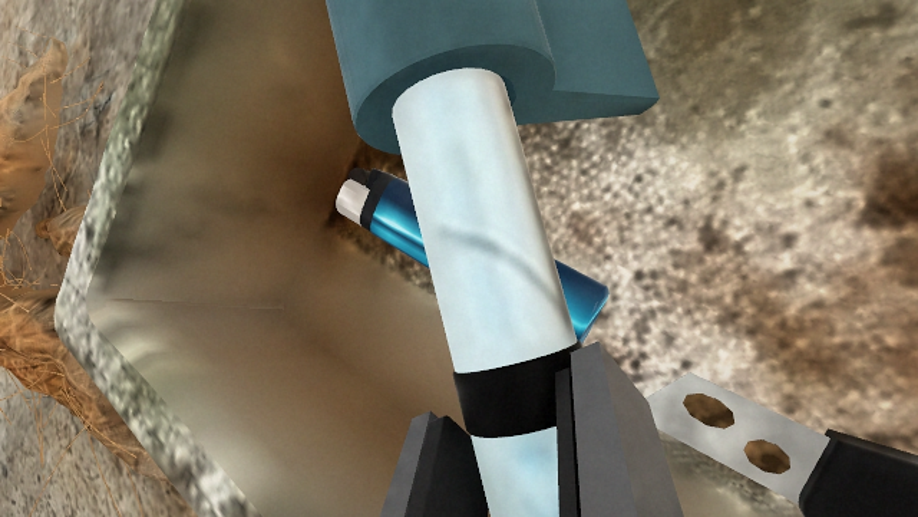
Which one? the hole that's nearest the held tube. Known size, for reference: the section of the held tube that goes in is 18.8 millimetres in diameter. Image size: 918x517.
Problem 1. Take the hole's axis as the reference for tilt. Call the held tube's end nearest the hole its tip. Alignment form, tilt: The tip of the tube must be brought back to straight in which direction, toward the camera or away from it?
The tip must be brought back 2° away from the camera.
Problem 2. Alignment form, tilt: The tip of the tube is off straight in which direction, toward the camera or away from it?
The tip is off straight by 2° toward the camera.
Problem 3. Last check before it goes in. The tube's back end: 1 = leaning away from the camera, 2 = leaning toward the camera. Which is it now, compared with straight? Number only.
1
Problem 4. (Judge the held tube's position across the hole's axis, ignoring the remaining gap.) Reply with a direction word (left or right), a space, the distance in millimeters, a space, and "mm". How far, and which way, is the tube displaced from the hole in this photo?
left 1 mm
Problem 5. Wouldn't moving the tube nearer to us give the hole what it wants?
No
